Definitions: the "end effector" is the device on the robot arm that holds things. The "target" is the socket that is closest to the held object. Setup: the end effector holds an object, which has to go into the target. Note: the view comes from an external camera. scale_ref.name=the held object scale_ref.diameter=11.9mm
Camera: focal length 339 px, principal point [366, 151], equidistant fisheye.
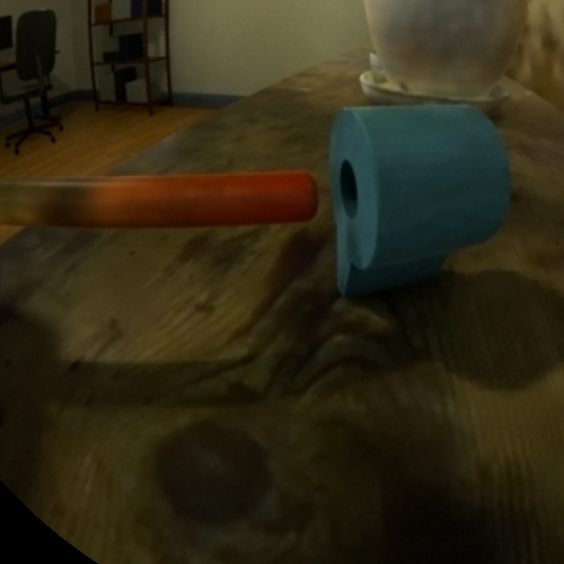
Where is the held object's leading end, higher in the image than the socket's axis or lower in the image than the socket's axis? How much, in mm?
Lower, 1 mm
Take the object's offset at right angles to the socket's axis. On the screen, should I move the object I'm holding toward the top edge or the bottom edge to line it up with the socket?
top
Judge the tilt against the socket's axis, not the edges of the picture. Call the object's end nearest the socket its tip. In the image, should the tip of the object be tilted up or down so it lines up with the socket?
up
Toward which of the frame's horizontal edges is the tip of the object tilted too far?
Toward the bottom edge
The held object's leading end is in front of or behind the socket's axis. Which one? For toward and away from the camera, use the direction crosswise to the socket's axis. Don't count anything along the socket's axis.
Behind
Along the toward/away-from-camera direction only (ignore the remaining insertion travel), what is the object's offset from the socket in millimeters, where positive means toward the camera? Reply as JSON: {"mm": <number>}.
{"mm": -3}
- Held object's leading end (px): [316, 195]
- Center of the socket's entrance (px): [348, 189]
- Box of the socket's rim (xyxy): [340, 159, 357, 219]
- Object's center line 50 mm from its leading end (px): [109, 202]
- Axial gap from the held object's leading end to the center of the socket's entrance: 7 mm
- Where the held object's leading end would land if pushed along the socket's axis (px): [345, 192]
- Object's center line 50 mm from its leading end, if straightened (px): [111, 212]
